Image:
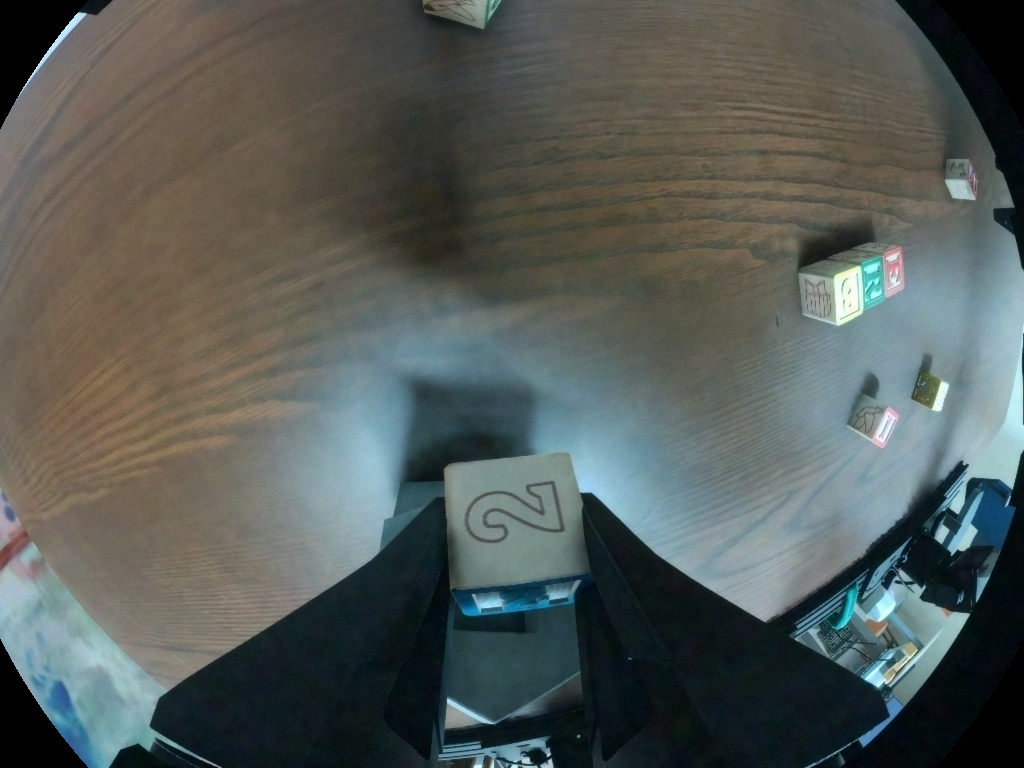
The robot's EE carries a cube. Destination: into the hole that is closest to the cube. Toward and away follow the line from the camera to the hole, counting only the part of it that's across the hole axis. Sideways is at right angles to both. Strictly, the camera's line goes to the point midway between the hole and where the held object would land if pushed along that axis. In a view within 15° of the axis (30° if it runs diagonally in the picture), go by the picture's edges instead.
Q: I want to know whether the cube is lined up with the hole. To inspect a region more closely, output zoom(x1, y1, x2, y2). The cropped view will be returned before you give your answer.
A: zoom(380, 480, 620, 720)
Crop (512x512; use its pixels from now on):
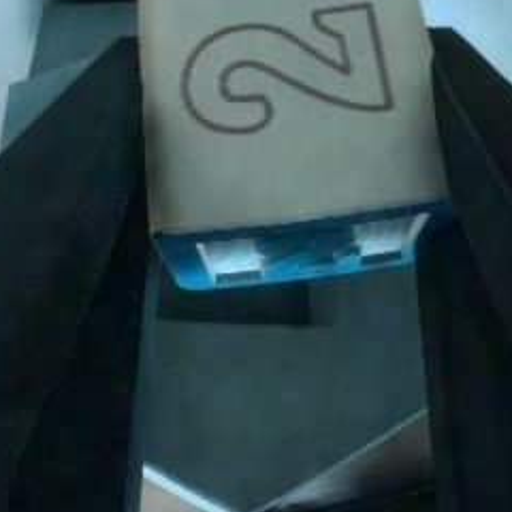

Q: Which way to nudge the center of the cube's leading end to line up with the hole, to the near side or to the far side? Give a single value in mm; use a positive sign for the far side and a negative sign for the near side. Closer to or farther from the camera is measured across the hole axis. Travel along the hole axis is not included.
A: 2.5

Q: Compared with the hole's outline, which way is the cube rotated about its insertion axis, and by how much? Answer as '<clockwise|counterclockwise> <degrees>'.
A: counterclockwise 6

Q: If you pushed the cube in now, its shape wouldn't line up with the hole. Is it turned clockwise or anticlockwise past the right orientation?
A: It's turned anticlockwise past it.

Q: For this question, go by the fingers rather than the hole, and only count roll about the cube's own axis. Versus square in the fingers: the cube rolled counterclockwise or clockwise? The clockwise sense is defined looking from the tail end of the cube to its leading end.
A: Counterclockwise

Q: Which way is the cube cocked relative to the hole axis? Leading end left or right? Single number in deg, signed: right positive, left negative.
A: 9

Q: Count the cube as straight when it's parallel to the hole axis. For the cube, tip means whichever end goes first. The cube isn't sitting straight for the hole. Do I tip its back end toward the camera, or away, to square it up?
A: Away
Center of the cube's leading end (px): [288, 169]
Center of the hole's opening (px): [242, 236]
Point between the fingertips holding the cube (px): [286, 71]
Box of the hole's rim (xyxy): [144, 145, 338, 325]
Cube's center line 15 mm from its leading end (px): [289, 128]
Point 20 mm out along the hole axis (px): [267, 196]
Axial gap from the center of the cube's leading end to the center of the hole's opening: 36.4 mm
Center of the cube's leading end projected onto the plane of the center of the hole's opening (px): [238, 249]
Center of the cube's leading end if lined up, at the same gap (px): [293, 153]
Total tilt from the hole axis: 13 degrees
